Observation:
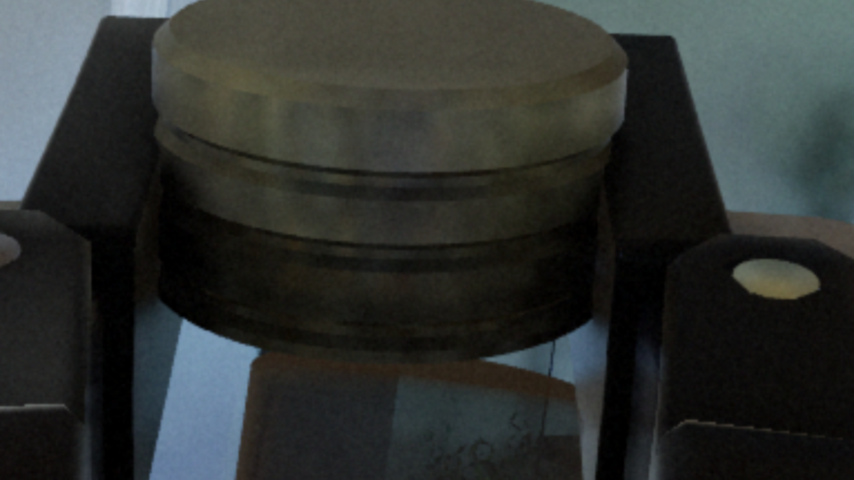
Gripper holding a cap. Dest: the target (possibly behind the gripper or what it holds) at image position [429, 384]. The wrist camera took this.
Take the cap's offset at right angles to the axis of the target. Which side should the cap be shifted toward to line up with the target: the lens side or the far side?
the far side
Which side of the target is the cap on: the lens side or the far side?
the lens side
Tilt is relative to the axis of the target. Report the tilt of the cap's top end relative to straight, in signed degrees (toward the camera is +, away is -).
+13°
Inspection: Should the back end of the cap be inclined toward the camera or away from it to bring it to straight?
The back end should be inclined 13° away from the camera.
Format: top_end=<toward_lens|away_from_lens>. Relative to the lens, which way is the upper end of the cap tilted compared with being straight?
top_end=toward_lens
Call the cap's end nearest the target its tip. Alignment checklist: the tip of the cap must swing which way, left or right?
left
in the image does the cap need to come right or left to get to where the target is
right
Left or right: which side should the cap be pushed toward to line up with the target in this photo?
right
